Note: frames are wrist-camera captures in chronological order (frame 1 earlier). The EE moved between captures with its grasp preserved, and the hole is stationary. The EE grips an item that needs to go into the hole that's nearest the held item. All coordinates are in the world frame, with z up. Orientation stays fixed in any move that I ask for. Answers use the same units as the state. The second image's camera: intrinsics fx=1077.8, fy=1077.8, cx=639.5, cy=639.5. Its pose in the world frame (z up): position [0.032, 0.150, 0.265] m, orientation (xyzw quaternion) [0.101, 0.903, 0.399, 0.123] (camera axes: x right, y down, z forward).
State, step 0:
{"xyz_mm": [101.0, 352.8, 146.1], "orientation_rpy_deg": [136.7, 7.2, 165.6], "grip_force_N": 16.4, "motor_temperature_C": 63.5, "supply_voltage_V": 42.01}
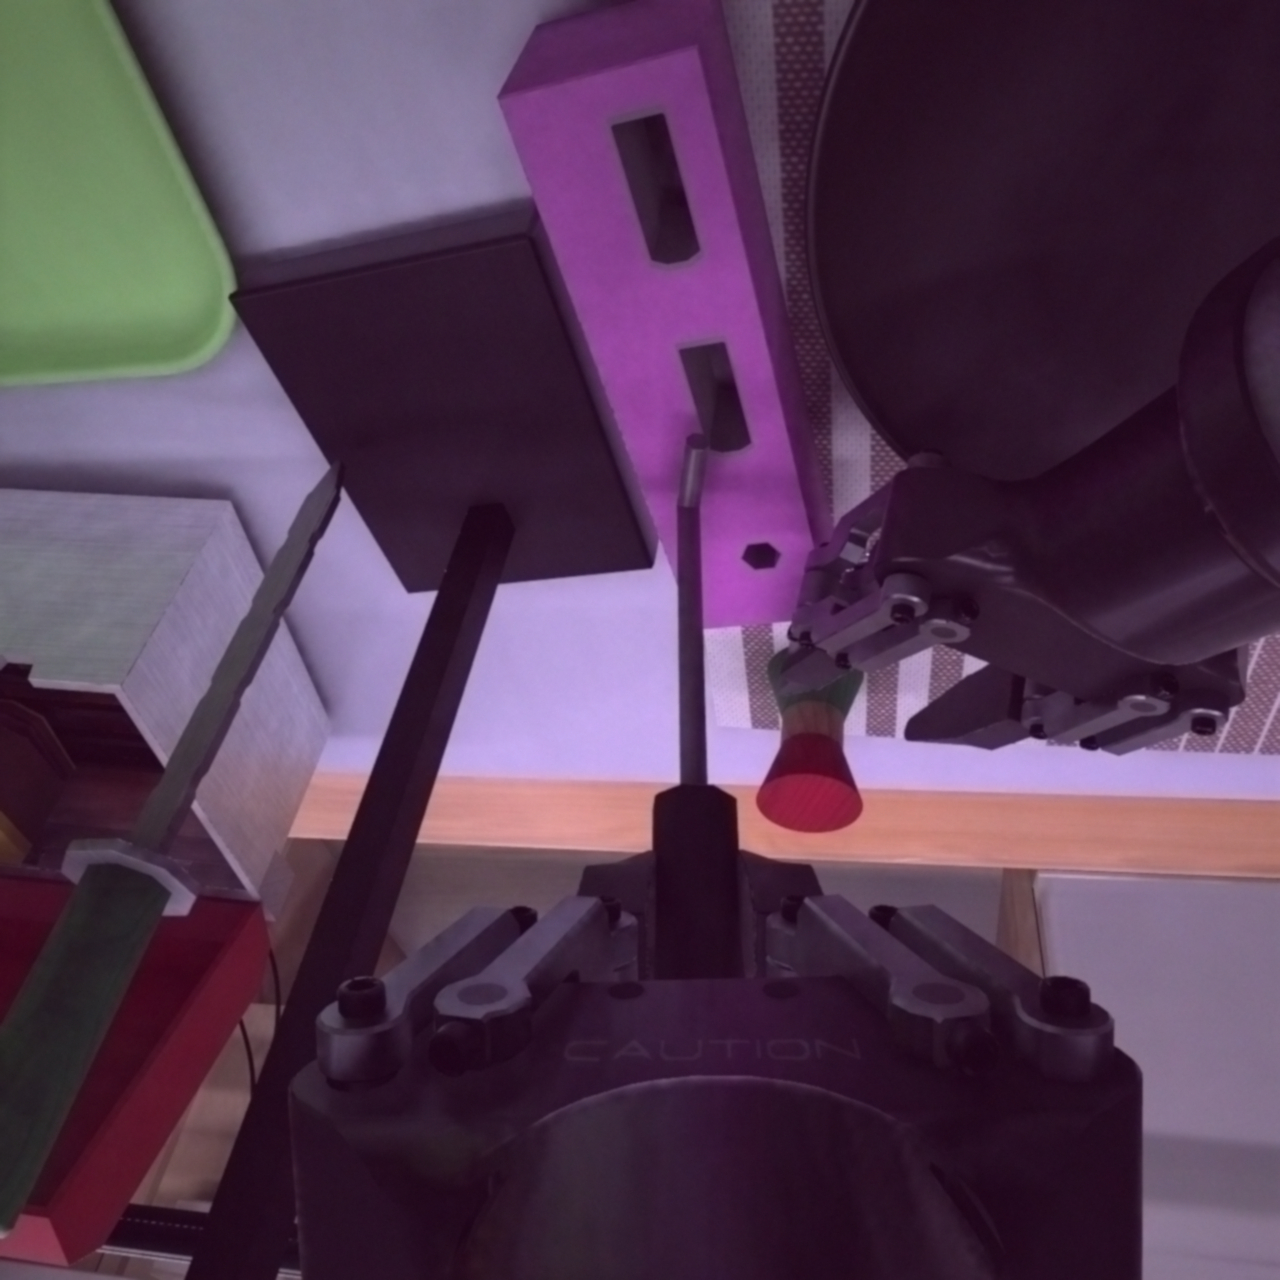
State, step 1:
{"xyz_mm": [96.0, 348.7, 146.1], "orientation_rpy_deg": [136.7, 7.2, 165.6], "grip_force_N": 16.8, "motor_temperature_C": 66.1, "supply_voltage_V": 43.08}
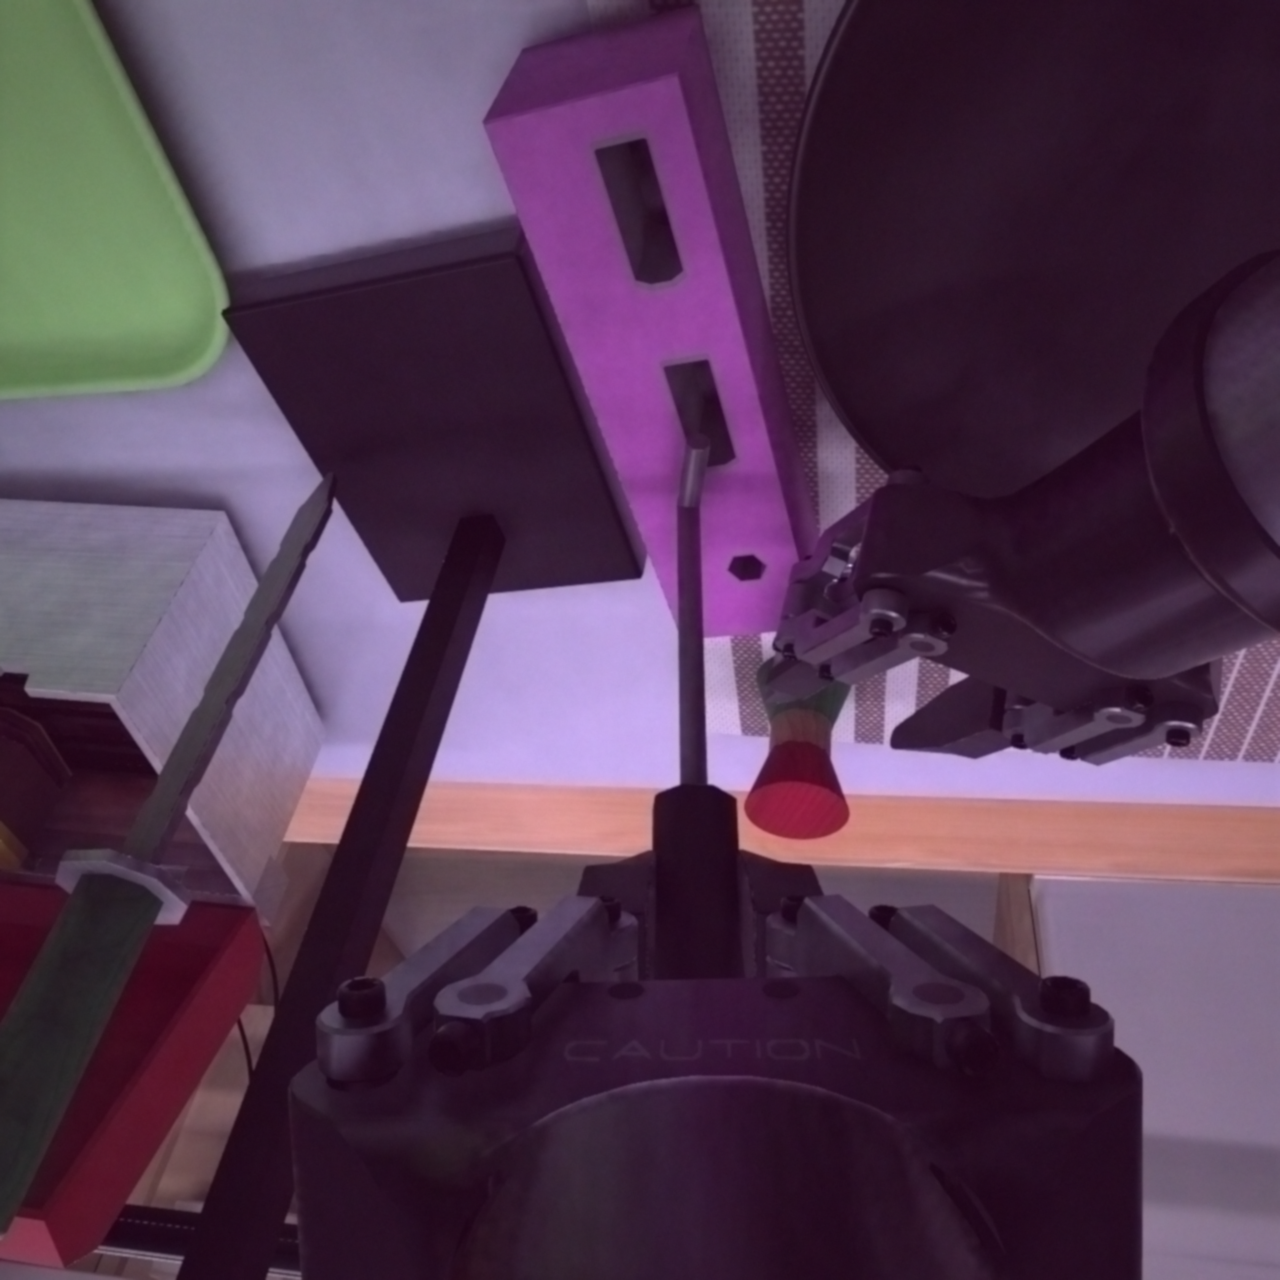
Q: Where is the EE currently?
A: [96.0, 348.7, 146.1]
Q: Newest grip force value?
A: 16.8 N
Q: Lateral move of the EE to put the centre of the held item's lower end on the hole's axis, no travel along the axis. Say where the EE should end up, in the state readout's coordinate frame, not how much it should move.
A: [91.1, 336.6, 146.1]
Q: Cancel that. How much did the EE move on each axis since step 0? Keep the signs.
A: [-5.0, -4.1, 0.0]
